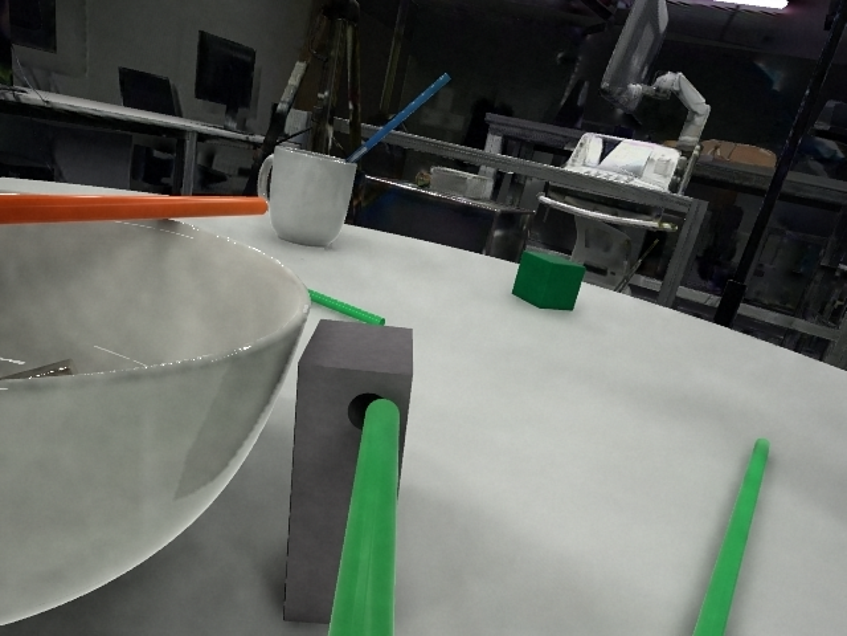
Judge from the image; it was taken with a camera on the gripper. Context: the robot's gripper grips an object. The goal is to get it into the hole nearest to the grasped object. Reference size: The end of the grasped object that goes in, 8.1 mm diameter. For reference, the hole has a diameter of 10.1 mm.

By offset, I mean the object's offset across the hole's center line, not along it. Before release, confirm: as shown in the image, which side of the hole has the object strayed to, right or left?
Right
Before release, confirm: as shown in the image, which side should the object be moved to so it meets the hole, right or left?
Left
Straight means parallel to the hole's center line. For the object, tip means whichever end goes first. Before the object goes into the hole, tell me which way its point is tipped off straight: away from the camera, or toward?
Away
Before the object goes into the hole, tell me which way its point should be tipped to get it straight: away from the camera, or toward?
Toward
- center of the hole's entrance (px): (368, 412)
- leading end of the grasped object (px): (382, 414)
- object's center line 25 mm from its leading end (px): (377, 467)
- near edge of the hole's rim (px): (371, 393)
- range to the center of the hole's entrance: 13.7 cm
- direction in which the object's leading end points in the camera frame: [-0.03, -0.25, 0.97]
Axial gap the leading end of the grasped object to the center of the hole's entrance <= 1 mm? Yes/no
yes
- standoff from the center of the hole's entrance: 0.5 mm
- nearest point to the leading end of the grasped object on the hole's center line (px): (368, 413)
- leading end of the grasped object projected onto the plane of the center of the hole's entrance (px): (382, 413)
